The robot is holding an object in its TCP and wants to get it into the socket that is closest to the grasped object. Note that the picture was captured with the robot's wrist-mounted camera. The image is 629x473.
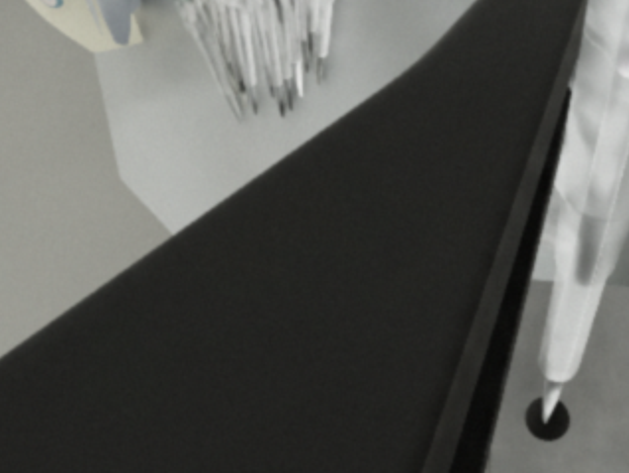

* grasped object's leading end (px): (546, 409)
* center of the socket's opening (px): (547, 418)
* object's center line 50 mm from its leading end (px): (591, 230)
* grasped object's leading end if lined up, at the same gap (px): (550, 409)
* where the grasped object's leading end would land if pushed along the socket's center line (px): (544, 418)
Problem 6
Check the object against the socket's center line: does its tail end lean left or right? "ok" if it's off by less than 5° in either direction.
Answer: ok
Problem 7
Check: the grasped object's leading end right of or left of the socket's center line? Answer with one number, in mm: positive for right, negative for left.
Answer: -0.5
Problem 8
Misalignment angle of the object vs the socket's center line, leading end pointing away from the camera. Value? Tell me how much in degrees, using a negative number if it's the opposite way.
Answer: +11
